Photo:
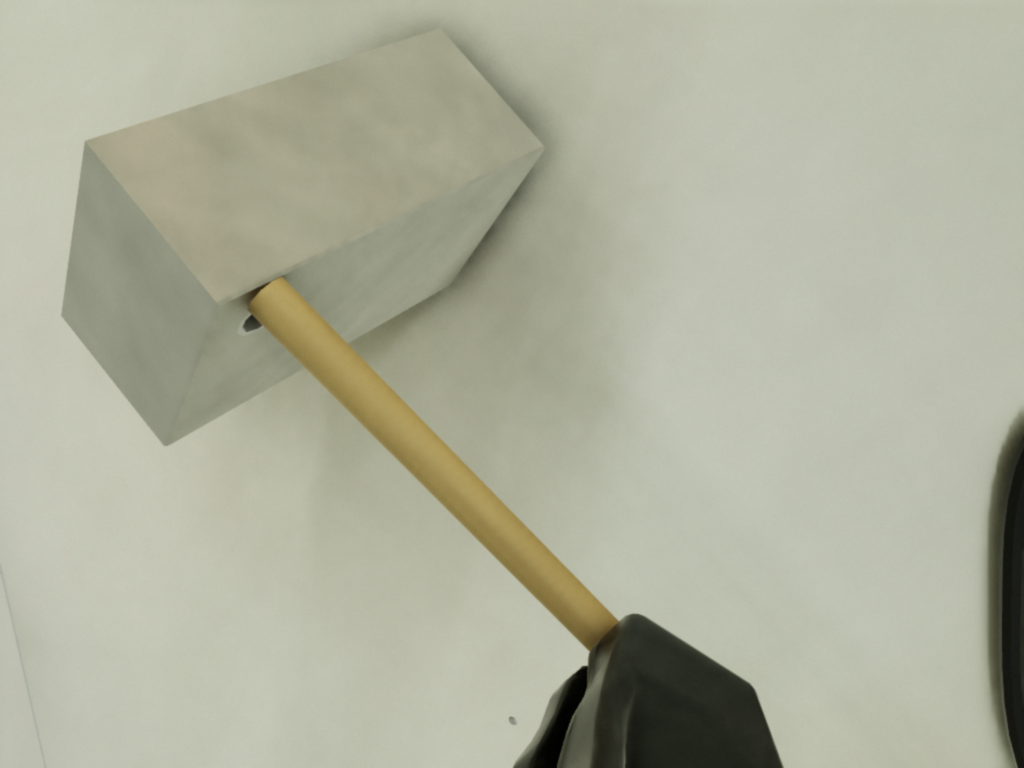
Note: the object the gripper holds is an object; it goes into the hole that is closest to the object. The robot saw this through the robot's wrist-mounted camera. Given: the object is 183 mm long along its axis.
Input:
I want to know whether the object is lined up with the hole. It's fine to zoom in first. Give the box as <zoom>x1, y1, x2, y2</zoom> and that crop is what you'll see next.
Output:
<zoom>160, 220, 420, 480</zoom>
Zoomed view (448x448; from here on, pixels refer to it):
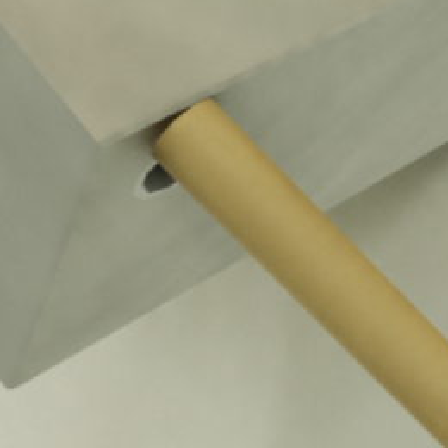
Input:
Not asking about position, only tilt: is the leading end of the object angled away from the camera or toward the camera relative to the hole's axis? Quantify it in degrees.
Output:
Toward, 4.4°
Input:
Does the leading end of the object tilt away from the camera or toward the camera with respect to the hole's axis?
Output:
Toward
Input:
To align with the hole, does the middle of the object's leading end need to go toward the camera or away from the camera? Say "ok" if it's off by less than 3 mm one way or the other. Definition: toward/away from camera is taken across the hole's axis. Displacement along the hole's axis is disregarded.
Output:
Away
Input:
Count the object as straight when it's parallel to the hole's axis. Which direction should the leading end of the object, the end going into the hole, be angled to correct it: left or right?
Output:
right
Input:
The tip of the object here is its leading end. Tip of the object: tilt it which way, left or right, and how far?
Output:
5.3° to the right
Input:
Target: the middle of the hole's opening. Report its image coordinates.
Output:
(180, 162)
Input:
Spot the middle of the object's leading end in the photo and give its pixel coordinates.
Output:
(182, 128)
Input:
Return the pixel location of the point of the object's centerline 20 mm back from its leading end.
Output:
(360, 307)
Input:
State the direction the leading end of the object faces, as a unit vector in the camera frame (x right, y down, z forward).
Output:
[-0.70, -0.71, 0.01]
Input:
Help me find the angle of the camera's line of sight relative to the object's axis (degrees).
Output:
75.5°
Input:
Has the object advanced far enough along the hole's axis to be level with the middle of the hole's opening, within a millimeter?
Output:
Yes
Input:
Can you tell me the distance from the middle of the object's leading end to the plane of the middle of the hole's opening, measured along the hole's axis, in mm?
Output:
0.5 mm
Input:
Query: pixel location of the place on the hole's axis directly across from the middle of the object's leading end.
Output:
(184, 167)
